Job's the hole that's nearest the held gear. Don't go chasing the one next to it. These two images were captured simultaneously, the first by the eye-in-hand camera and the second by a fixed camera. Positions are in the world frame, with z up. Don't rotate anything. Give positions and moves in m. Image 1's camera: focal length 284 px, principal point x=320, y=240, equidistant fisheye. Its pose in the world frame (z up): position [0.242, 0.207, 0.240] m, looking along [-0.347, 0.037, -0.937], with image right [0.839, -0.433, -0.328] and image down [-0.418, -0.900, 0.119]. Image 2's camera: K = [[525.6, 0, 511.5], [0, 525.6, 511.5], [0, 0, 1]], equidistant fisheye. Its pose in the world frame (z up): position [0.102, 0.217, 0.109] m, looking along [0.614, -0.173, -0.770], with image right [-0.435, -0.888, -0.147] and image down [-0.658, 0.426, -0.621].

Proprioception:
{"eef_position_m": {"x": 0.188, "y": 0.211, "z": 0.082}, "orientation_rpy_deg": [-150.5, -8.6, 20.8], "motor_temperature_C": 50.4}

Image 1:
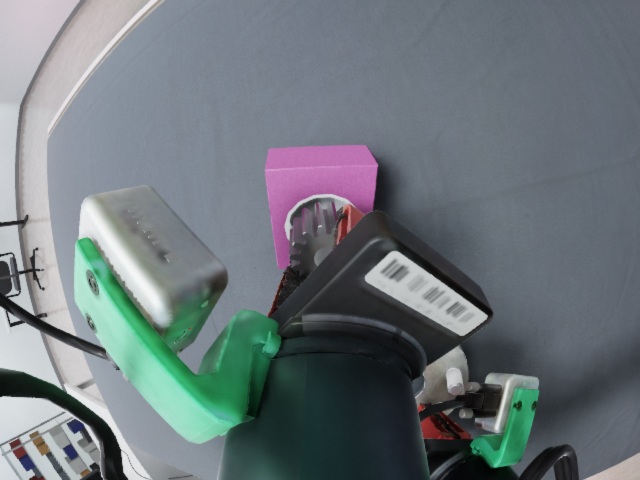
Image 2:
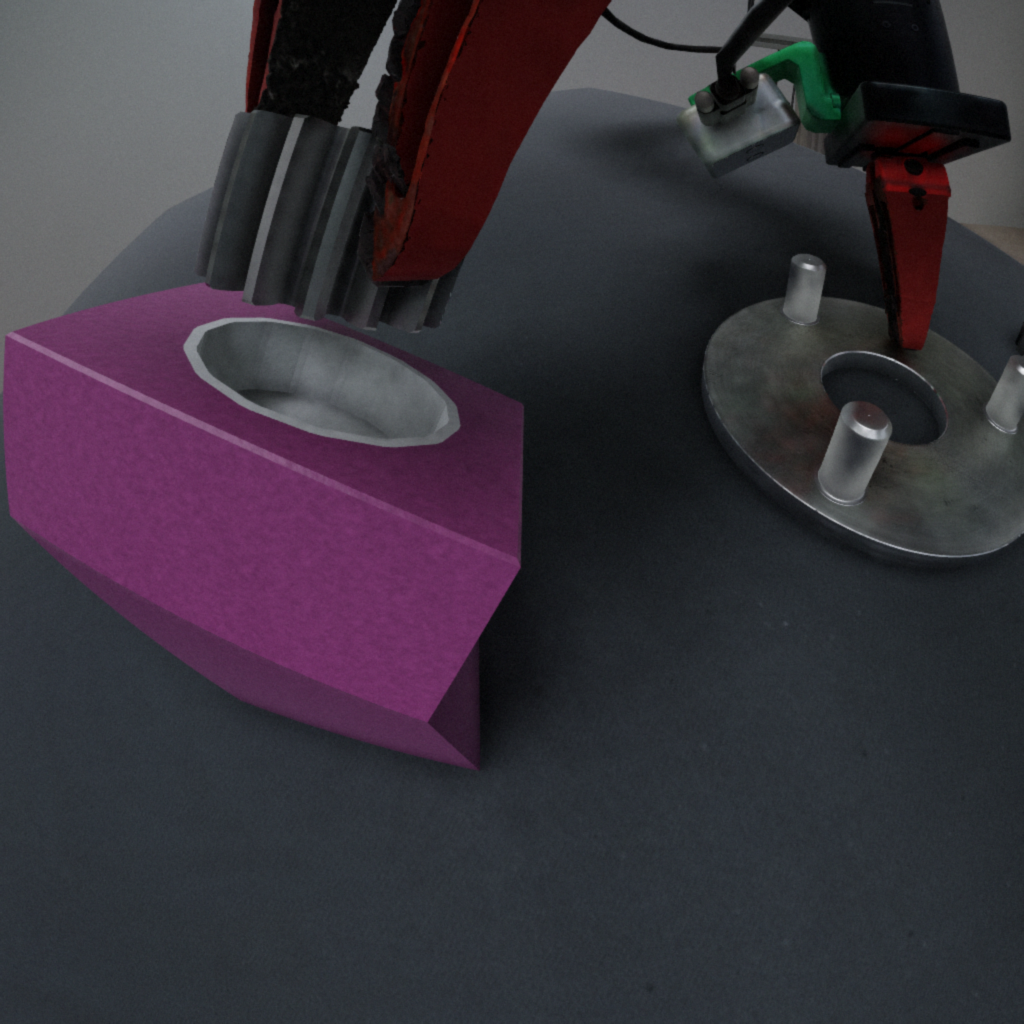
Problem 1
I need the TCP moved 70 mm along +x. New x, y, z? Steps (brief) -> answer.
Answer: Now at {"x": 0.188, "y": 0.211, "z": 0.082}
Move by {"x": 0.070, "y": 0.000, "z": 0.000}
x: 0.188 + 0.070 = 0.258
y: 0.211 + 0.000 = 0.211
z: 0.082 + 0.000 = 0.082
So: {"x": 0.258, "y": 0.211, "z": 0.082}
